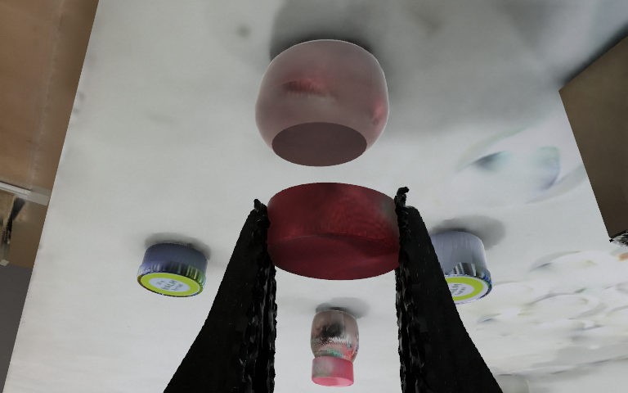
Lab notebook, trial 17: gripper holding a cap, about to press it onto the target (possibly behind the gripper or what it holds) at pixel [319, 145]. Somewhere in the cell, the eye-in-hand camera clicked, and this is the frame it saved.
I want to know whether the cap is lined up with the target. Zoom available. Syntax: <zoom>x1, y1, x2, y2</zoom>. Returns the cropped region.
<zoom>200, 90, 470, 360</zoom>
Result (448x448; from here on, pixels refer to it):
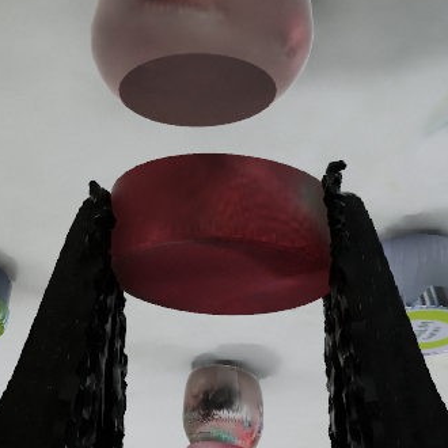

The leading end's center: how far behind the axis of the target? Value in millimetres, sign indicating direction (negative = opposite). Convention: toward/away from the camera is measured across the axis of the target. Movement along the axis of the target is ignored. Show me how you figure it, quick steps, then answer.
Leading end at (221, 201), target at (197, 92)
Gap along the axis ≈ 24.1 mm
Pushed straight on, it lands at (224, 84)
Its miss has a component of 9.1 px toward the viewer
Scale that way ≈ 3.72 px/mm
Offset = 9.1 / 3.72 = 2.4 mm
Answer: -2.4

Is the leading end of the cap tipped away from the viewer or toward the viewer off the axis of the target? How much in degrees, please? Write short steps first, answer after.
If it were straight, the cap would be seen about 58° from end-on
It's seen about 62° from end-on
Its tail end leans 62 - 58 = 4° away from the viewer, so its leading end points toward the viewer
Answer: 4° toward
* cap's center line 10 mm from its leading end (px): (219, 260)
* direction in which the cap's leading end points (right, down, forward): [0.05, -0.87, 0.49]
